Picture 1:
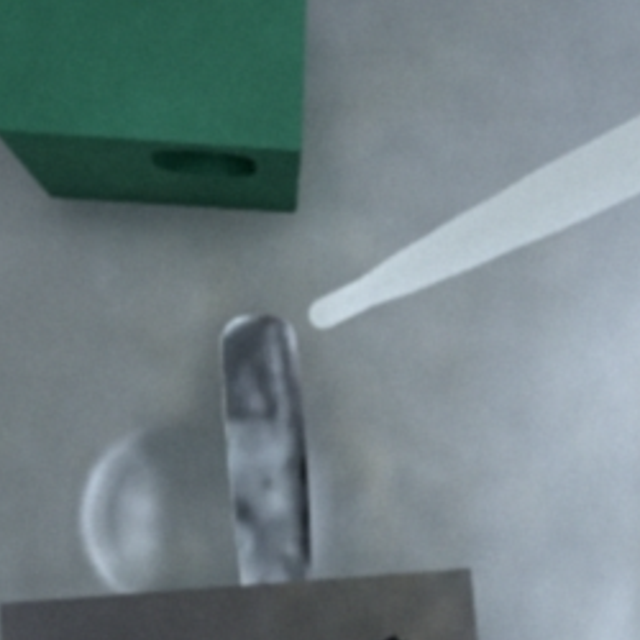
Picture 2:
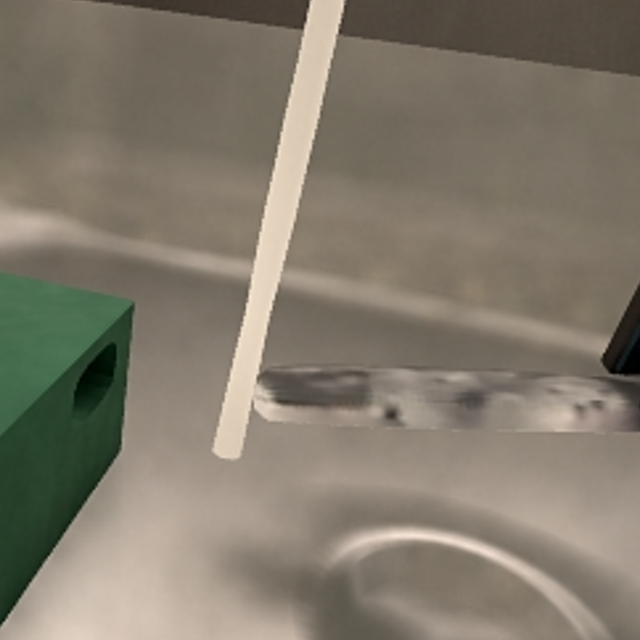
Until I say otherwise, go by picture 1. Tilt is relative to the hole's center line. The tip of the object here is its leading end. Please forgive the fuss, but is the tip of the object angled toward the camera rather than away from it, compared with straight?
No
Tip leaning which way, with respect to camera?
Away from the camera.
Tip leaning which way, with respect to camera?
Away from the camera.
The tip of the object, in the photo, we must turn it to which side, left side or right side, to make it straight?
right
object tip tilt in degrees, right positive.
-5
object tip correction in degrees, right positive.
5
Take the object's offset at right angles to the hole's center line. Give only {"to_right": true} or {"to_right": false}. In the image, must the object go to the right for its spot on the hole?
{"to_right": false}
